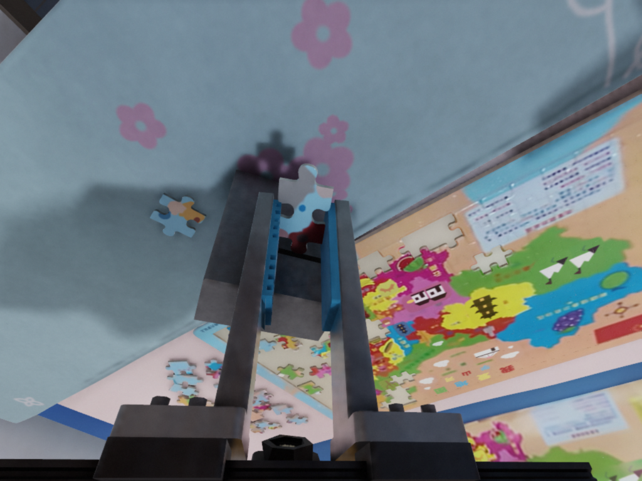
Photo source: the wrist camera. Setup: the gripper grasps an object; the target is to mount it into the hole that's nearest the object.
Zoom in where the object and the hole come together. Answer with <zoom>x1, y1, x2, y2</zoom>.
<zoom>260, 120, 410, 270</zoom>
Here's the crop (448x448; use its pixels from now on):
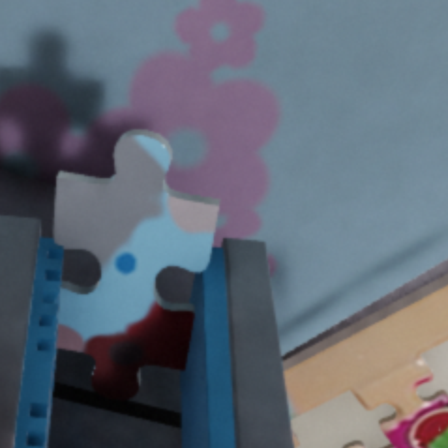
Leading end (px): (114, 396)
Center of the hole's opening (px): (118, 405)
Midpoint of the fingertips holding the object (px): (125, 291)
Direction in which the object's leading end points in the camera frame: [-0.13, 0.79, 0.60]
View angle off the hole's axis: 51°
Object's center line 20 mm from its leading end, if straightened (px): (161, 292)

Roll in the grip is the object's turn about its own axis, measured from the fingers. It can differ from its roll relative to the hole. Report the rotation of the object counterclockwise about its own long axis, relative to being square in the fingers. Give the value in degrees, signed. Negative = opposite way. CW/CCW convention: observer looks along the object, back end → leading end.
-9

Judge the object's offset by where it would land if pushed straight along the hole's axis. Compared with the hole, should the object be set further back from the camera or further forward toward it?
Further back

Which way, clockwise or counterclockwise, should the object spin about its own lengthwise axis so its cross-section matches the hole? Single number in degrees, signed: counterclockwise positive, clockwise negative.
11

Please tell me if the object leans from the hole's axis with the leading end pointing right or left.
Right

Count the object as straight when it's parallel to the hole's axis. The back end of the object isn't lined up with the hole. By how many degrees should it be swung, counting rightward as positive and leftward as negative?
+14°
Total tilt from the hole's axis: 14°
